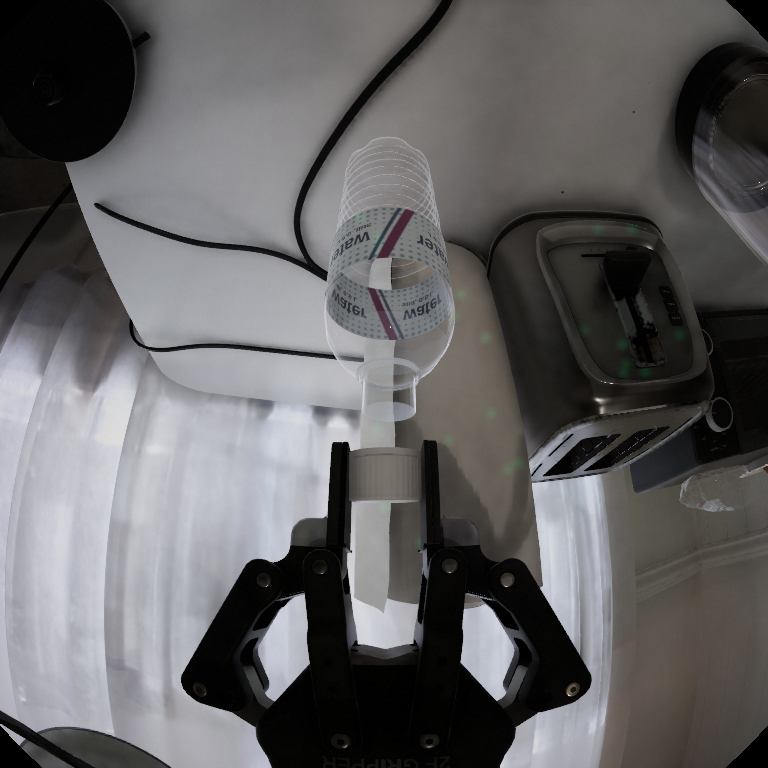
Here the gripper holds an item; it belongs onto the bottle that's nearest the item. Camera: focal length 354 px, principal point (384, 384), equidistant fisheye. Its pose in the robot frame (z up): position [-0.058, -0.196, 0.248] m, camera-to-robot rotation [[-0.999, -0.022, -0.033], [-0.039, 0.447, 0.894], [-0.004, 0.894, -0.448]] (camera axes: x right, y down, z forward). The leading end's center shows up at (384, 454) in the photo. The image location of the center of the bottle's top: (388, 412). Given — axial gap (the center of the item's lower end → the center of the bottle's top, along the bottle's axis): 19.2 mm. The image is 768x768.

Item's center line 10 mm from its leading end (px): (384, 480)
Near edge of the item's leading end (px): (384, 447)
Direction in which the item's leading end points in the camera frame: [-0.01, -0.93, 0.37]
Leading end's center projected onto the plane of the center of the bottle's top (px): (384, 407)
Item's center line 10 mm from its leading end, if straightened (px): (384, 479)

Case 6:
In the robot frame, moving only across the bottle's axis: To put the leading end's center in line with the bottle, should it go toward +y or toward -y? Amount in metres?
0.0052 m +y

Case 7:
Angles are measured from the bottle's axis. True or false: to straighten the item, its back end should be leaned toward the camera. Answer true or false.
true

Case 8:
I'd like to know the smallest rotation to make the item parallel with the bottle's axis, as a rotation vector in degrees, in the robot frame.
[5, 1, 0]

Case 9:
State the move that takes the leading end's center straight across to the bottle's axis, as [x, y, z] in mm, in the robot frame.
[-1.8, 5.2, 0.0]

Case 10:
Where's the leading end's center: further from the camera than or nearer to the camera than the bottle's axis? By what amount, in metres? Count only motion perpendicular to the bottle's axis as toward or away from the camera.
0.0053 m nearer

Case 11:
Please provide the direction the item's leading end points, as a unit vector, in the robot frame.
[0.02, -0.09, -1.00]

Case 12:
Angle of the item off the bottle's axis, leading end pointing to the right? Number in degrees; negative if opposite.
-1
